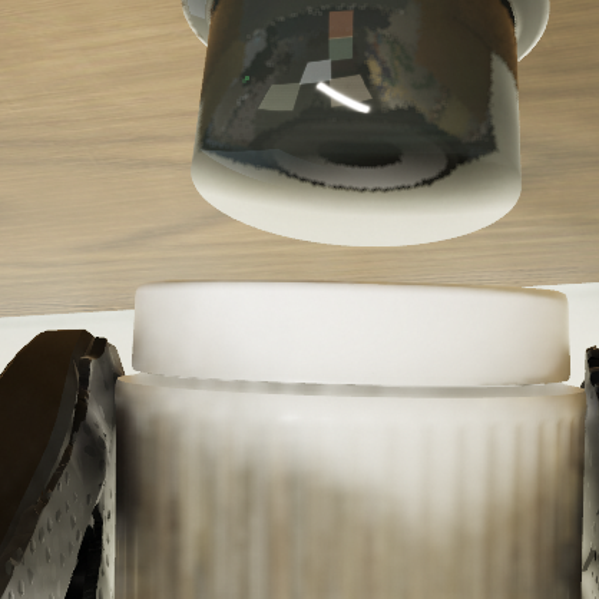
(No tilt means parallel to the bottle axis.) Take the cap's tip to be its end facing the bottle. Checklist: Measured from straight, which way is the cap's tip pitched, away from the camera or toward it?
The tip is pitched 17° toward the camera.

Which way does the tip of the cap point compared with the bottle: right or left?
Left

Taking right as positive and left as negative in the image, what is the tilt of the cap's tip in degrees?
-2°

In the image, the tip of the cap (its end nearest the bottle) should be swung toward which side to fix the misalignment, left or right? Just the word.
right

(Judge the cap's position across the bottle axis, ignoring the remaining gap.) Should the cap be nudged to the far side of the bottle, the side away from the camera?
Yes
